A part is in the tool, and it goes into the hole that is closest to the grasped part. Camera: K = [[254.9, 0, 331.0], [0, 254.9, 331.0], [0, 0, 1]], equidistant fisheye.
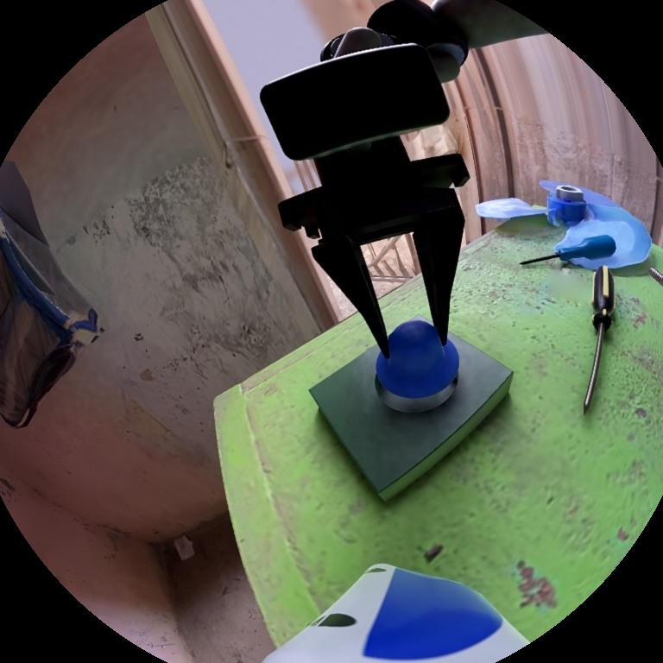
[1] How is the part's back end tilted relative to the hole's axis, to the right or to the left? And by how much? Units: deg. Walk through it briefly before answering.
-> Lower end at [417, 362]
20 mm back along its center line: [414, 341]
If it were straight, that would be at [413, 341]
The difference has a component of 0.7 px to the right
At about 1.62 px/mm, that's 0.7 / 1.62 = 0.4 mm
Its back end leans asin(0.4 / 20) = 1° that way, so its lower end points to the left
Final answer: right, 1 deg
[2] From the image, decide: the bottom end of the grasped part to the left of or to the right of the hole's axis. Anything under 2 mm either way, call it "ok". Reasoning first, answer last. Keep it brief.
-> Lower end at [417, 362], hole at [416, 375]
Gap along the axis ≈ 12.8 mm
Pushed straight in, it lands at [419, 374]
Its miss has a component of 3.6 px to the right
Scale that way ≈ 1.42 px/mm
Offset = 3.6 / 1.42 = 2.5 mm
Final answer: right
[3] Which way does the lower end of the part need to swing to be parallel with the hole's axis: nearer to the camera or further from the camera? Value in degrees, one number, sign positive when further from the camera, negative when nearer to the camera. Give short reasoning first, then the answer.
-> If it were straight, the part would be seen about 41° from end-on
It's seen about 41° from end-on
Its back end leans 41 - 41 = 0°
Final answer: 0
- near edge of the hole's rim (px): [421, 411]
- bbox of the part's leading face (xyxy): [376, 333, 459, 398]
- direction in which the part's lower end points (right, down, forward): [0.33, 0.74, 0.59]
